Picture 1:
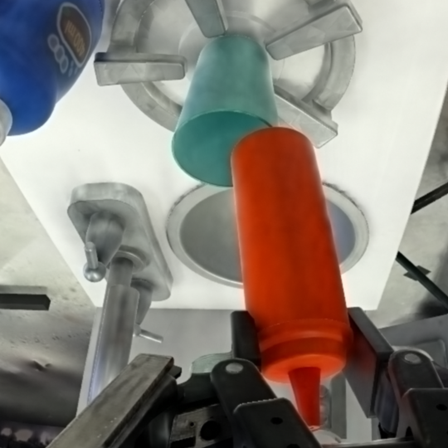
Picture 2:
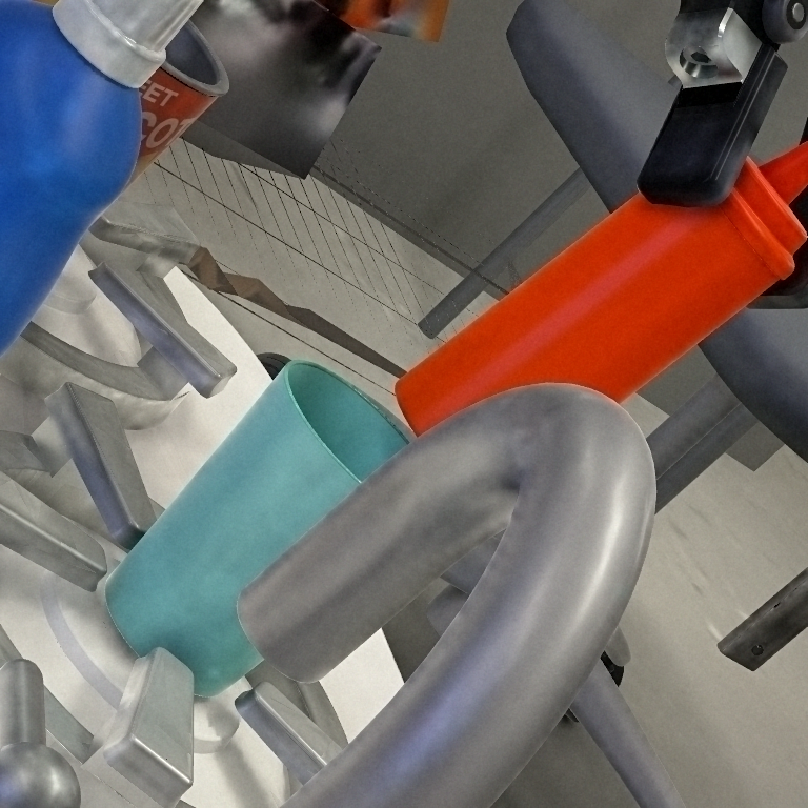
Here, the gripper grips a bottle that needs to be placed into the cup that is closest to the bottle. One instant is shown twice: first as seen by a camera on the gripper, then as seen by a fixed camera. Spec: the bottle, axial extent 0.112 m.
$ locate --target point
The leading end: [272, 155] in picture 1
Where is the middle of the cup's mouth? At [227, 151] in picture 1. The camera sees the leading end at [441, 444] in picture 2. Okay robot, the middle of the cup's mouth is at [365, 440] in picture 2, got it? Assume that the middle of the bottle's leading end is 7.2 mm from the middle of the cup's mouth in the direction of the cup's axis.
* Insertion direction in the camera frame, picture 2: [-0.69, 0.67, 0.28]
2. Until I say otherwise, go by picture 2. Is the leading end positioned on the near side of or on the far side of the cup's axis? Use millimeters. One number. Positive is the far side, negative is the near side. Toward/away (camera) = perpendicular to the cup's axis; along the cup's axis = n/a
+15.9
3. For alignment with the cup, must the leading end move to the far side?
No
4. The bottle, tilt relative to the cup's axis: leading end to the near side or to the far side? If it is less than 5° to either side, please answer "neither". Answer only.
neither
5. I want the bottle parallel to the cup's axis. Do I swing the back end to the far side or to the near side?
Near side
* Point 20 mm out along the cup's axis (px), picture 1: [224, 186]
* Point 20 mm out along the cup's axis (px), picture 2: [428, 379]
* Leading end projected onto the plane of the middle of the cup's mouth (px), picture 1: [272, 144]
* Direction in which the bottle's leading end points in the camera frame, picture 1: [-0.05, -0.87, 0.49]
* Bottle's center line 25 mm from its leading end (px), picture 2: [527, 377]
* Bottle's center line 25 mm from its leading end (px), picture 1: [280, 202]
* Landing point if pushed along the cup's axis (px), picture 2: [419, 465]
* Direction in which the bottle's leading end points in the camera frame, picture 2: [-0.77, 0.60, 0.22]
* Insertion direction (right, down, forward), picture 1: [0.07, -0.87, 0.50]
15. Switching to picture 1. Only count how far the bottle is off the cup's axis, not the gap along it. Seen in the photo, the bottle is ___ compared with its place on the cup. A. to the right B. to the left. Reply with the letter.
A
